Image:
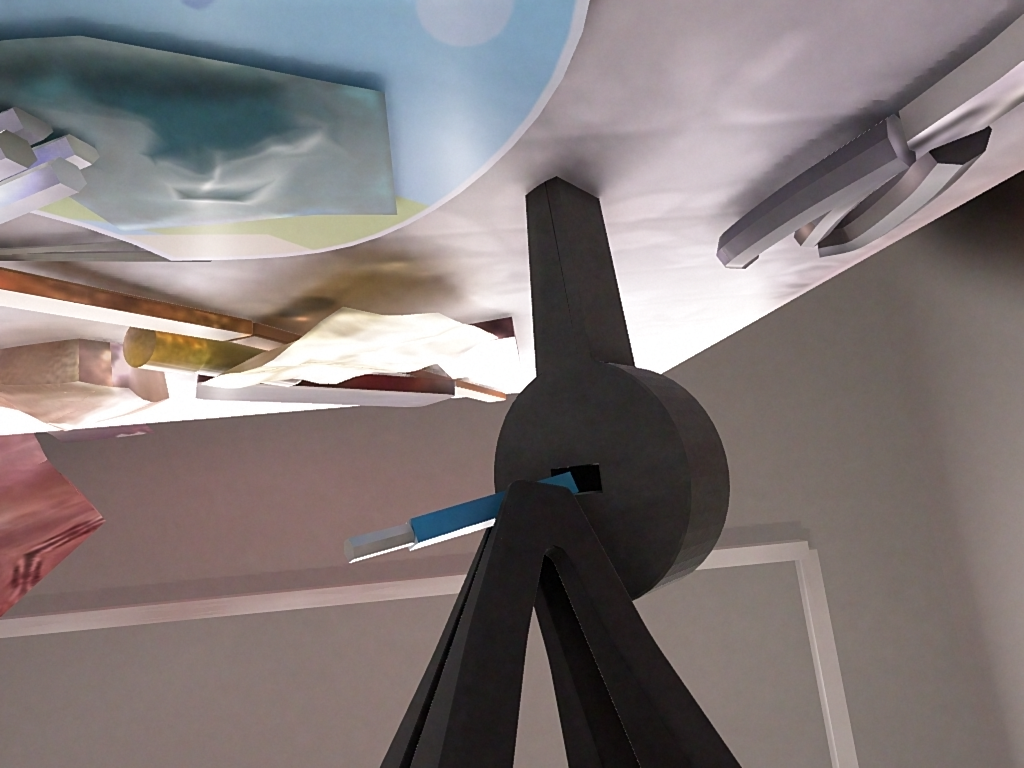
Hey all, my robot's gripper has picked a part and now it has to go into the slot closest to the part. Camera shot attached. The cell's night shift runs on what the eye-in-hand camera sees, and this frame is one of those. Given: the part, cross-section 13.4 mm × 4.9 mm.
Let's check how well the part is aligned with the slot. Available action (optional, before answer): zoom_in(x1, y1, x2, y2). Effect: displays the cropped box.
zoom_in(390, 340, 700, 650)
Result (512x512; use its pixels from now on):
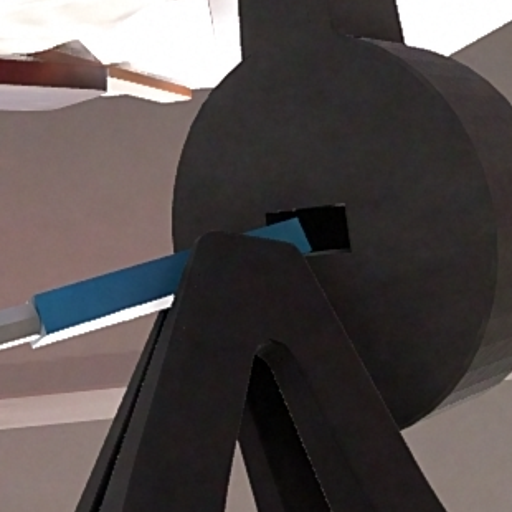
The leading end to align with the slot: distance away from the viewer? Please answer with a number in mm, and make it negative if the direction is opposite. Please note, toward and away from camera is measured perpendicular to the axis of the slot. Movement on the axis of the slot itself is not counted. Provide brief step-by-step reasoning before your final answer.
Leading end at (284, 247), slot at (306, 231)
Gap along the axis ≈ 9.9 mm
Pushed straight in, it lands at (325, 242)
Its miss has a component of 18.0 px toward the viewer
Scale that way ≈ 5.17 px/mm
Offset = 18.0 / 5.17 = 3.5 mm
Final answer: 3.5
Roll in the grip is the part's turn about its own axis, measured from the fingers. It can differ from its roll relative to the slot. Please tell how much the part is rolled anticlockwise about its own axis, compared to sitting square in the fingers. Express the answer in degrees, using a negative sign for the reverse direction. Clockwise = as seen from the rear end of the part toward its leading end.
-1
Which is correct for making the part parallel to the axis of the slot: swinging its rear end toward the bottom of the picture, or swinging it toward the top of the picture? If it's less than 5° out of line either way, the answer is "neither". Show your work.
Leading end at (284, 247)
30 mm back along its center line: (105, 300)
If it were straight, that would be at (126, 268)
The difference has a component of 30.2 px toward the bottom of the picture
At about 8.42 px/mm, that's 30.2 / 8.42 = 3.6 mm
Its rear end leans asin(3.6 / 30) = 7° that way, so its leading end points toward the top of the picture
Final answer: up
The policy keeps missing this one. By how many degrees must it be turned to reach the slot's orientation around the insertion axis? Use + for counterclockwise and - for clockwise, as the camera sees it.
-17°
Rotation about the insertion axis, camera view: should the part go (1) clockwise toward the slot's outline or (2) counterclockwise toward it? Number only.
1
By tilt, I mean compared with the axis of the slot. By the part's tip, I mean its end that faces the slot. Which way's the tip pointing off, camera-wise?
Toward the camera.
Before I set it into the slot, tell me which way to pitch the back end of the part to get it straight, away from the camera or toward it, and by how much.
Toward the camera by 10°
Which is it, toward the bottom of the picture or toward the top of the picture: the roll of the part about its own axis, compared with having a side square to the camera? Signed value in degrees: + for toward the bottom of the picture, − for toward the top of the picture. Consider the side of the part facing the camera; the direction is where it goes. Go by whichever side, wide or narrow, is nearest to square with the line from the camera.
-9
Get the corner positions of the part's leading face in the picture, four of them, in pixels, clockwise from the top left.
(253, 247), (304, 215), (318, 248), (266, 277)
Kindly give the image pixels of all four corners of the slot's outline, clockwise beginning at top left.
(264, 212), (344, 203), (351, 252), (270, 258)
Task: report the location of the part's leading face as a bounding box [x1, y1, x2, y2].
[253, 215, 318, 277]
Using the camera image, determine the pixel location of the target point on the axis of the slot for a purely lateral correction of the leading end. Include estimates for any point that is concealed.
(264, 236)
